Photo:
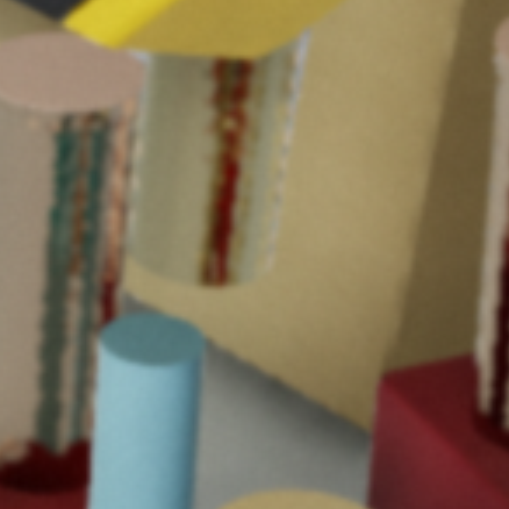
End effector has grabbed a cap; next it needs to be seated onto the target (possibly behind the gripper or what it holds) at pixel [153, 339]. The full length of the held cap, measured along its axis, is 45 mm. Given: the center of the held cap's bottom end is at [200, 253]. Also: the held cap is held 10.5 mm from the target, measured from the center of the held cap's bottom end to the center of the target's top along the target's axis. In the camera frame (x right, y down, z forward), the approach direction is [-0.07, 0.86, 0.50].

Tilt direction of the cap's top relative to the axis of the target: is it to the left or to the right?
Right
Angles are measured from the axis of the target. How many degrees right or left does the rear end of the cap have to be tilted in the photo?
2° left.
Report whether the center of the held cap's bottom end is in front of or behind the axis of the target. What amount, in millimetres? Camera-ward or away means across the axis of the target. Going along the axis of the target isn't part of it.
2.8 mm in front
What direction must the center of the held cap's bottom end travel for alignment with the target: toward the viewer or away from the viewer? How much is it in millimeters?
2.8 mm away
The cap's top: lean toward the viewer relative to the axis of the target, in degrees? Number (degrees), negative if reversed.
-2
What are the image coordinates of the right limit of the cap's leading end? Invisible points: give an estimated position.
[272, 261]
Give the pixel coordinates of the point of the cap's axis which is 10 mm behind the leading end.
[212, 149]
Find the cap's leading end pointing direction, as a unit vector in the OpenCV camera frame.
[-0.11, 0.88, 0.47]
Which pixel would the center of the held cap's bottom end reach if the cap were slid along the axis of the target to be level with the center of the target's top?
[192, 358]
